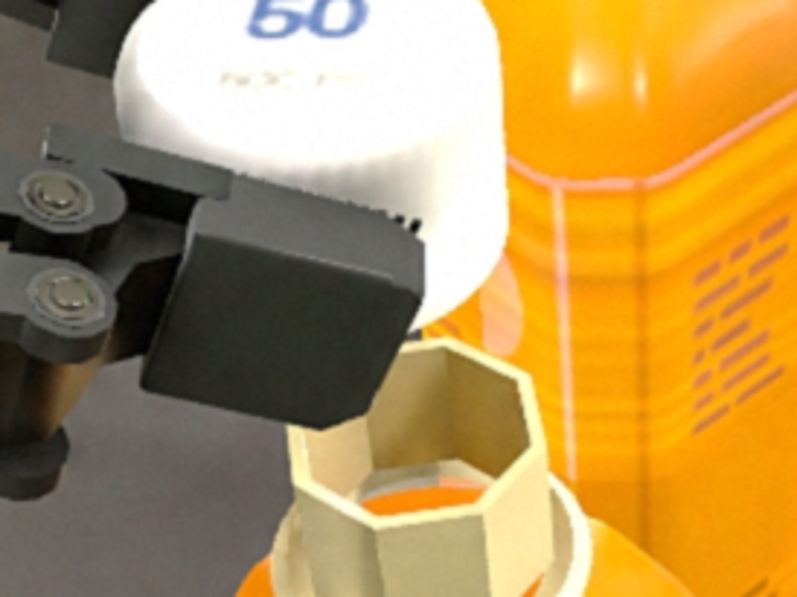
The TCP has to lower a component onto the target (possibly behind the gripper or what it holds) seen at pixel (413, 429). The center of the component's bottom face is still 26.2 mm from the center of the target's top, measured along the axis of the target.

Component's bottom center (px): (325, 231)
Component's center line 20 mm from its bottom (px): (302, 43)
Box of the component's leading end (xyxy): [147, 121, 507, 355]
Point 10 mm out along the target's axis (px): (404, 355)
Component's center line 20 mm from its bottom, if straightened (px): (296, 46)
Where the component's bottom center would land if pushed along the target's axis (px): (357, 434)
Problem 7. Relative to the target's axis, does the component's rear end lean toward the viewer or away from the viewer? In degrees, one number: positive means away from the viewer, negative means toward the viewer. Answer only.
1
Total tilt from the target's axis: 2 deg
